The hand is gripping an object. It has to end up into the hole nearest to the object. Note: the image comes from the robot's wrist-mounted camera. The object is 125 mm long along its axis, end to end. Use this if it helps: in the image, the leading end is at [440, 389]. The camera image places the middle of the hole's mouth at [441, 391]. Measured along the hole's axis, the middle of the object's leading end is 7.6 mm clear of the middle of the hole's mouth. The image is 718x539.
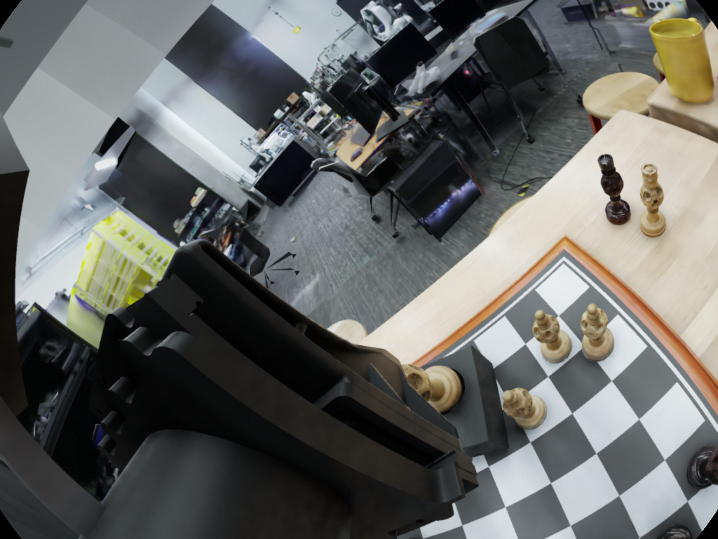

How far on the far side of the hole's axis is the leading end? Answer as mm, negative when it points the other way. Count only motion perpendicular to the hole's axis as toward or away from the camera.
-2.7

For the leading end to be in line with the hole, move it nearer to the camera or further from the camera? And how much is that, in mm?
2.7 mm further

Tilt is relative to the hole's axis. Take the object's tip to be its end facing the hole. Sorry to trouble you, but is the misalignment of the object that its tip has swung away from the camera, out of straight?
Yes

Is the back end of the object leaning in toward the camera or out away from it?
toward

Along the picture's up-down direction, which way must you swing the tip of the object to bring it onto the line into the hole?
Downward

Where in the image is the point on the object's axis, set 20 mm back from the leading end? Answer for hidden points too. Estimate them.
[428, 389]

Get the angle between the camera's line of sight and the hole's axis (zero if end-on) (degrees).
35

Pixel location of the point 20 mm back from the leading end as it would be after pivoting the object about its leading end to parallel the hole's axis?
[426, 381]

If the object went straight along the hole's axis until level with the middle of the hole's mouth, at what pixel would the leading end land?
[444, 391]
